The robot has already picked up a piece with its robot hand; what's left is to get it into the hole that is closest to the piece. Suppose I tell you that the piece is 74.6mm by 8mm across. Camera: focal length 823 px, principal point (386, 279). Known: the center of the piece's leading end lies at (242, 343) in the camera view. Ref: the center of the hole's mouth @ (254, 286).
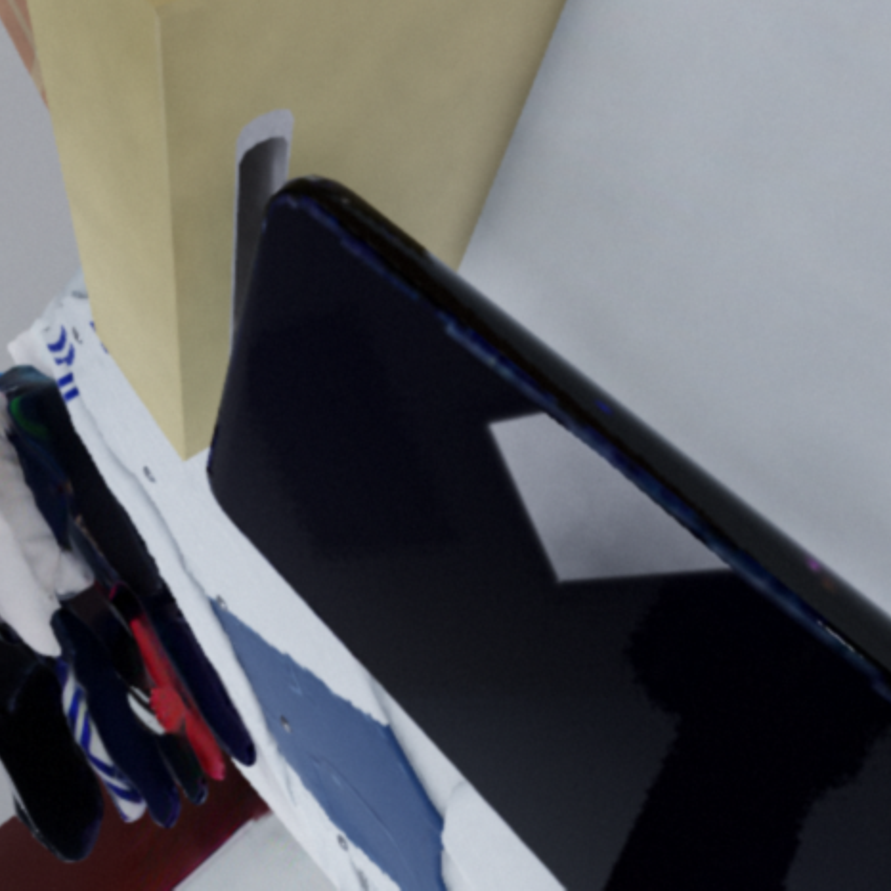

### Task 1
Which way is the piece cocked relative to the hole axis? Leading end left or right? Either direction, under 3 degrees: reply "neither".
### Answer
Left

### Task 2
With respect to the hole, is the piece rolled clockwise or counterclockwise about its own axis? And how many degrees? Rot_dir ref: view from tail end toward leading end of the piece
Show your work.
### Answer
Across its leading end, its midline runs from (225, 352) to (258, 335)
Matched to the hole, that would run from (225, 355) to (258, 332)
So it's rolled about 13° clockwise
Answer: Clockwise, 13 degrees

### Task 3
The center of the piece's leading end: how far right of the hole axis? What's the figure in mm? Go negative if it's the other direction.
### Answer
-7.7

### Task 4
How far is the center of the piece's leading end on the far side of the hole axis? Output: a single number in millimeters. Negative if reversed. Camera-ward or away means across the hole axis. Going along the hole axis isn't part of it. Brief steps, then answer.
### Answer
Leading end at (242, 343), hole at (254, 286)
Gap along the axis ≈ 14.7 mm
Pushed straight in, it lands at (193, 280)
Its miss has a component of 41.5 px towards the camera
Scale that way ≈ 2.76 px/mm
Offset = 41.5 / 2.76 = 15.0 mm
Answer: -15.0

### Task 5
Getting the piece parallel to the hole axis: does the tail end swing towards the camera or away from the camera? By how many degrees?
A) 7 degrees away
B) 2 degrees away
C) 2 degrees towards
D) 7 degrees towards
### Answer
B

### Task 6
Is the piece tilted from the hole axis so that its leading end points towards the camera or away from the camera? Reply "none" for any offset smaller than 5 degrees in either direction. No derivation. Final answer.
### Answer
none

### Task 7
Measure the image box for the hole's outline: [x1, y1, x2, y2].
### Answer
[230, 130, 289, 394]

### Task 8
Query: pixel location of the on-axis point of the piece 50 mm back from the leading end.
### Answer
(476, 569)

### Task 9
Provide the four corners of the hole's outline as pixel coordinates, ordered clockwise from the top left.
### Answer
(239, 150), (289, 130), (263, 374), (230, 394)

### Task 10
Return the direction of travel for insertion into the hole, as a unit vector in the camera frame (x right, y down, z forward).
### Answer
[-0.62, -0.69, 0.38]

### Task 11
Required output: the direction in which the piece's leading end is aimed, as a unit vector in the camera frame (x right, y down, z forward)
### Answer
[-0.71, -0.59, 0.38]

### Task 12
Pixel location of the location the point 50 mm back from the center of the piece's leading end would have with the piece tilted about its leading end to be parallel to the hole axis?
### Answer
(443, 604)
